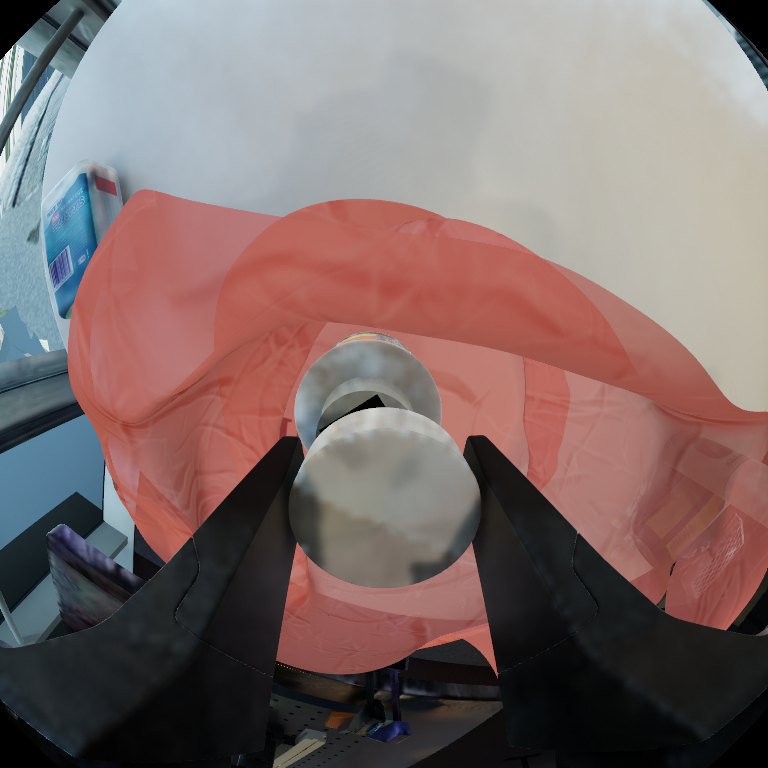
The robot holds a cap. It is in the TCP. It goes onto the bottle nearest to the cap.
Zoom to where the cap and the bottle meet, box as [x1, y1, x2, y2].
[270, 340, 500, 570]
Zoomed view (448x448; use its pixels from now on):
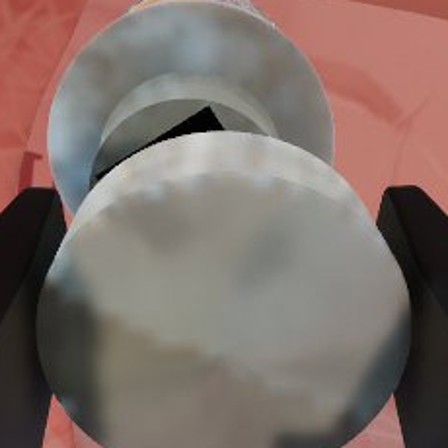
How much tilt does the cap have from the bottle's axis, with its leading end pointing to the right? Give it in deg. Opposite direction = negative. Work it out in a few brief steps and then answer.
Leading end at [222, 287]
10 mm back along its center line: [224, 330]
If it were straight, that would be at [225, 330]
The difference has a component of 0.7 px to the left
At about 9.27 px/mm, that's 0.7 / 9.27 = 0.1 mm
Its tail end leans asin(0.1 / 10) = 1° that way, so its leading end points to the right
Answer: 1
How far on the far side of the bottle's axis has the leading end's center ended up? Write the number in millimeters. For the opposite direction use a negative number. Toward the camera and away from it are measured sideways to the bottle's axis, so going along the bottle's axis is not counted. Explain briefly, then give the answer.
Leading end at [222, 287], bottle at [187, 196]
Gap along the axis ≈ 25.5 mm
Pushed straight on, it lands at [218, 209]
Its miss has a component of 12.9 px further from the camera
Scale that way ≈ 5.94 px/mm
Offset = 12.9 / 5.94 = 2.2 mm
Answer: 2.2
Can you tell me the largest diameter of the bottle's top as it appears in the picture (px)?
199 px
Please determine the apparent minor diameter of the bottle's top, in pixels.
183 px
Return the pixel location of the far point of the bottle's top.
[188, 284]
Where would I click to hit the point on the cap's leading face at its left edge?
[61, 283]
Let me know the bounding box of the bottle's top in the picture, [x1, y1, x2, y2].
[88, 99, 286, 283]
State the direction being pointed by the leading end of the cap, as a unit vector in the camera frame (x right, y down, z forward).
[-0.02, -0.20, 0.98]
